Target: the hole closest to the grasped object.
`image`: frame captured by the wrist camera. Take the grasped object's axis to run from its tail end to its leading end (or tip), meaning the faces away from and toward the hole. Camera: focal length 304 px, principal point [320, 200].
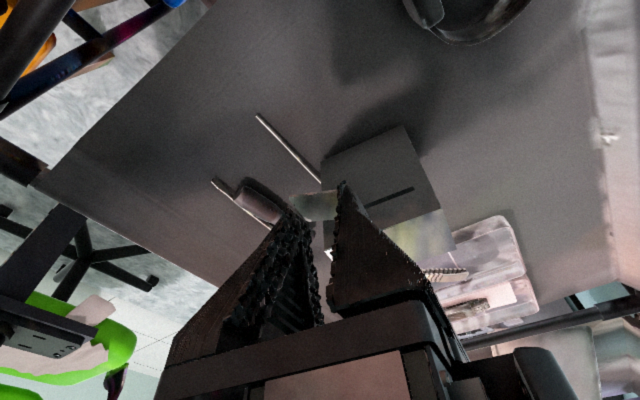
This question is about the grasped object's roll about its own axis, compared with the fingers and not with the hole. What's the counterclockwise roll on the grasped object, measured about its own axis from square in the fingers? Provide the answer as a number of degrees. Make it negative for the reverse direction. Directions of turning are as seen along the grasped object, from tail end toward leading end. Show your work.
Across its leading end, its midline runs from [307, 221] to [359, 217]
Square in the fingers, that would run from [305, 229] to [359, 208]
So it's rolled about 21° clockwise
Answer: -21
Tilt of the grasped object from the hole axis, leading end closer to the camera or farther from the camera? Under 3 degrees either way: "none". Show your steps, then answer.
Leading end at [331, 219]
20 mm back along its center line: [312, 192]
If it were straight, that would be at [312, 192]
The difference has a component of 0.2 px closer to the camera
At about 1.28 px/mm, that's 0.2 / 1.28 = 0.2 mm
Its tail end leans asin(0.2 / 20) = 1° that way, so its leading end points farther from the camera
Answer: none
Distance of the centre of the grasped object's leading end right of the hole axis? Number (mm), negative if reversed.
-29.8
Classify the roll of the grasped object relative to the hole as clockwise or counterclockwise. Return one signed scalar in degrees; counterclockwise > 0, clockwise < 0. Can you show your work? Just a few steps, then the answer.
Across its leading end, its midline runs from [307, 221] to [359, 217]
Matched to the hole, that would run from [305, 229] to [359, 208]
So it's rolled about 20° clockwise
Answer: -20
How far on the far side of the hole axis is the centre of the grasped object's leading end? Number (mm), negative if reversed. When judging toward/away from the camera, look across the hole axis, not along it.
-12.5
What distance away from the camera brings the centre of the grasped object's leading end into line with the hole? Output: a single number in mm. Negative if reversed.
12.5
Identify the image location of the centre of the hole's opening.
[386, 198]
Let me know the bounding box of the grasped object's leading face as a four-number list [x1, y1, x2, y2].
[307, 215, 359, 222]
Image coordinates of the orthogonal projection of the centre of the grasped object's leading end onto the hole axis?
[374, 174]
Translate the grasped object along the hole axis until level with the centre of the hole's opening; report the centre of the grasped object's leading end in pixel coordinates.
[347, 240]
